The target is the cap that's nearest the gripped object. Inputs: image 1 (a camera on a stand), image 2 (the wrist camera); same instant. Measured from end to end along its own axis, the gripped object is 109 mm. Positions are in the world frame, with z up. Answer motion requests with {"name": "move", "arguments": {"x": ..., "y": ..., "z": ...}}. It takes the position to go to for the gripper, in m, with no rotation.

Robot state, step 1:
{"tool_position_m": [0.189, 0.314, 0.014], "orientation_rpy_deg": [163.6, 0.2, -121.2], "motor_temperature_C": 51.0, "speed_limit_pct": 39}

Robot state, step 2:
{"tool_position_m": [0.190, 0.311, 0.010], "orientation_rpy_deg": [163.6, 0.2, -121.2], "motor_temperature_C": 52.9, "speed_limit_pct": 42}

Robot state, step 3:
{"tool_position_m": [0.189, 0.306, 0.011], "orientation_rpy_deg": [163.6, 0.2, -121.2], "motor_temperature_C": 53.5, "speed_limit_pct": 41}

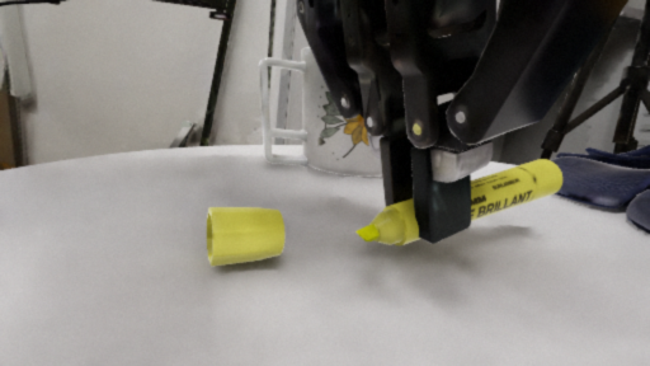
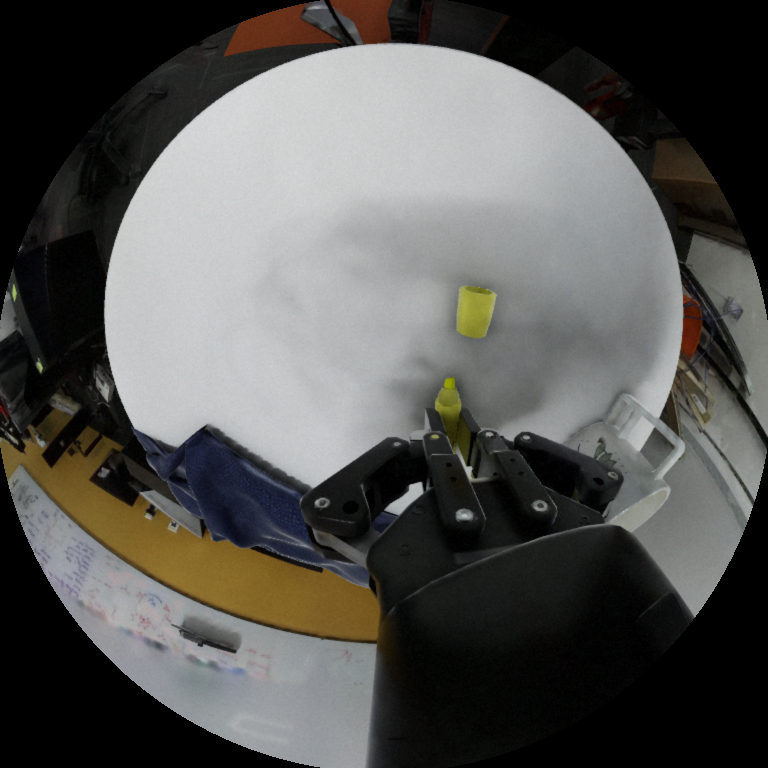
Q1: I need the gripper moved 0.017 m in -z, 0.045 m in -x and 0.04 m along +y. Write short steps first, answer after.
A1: Now at [0.189, 0.306, 0.011]
Move by [-0.045, 0.040, -0.017]
x: 0.189 - 0.045 = 0.144
y: 0.306 + 0.040 = 0.346
z: 0.011 - 0.017 = -0.006
Answer: {"name": "move", "arguments": {"x": 0.144, "y": 0.346, "z": -0.006}}

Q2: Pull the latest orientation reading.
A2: [163.6, 0.2, -121.2]

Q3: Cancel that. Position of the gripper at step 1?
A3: [0.189, 0.314, 0.014]
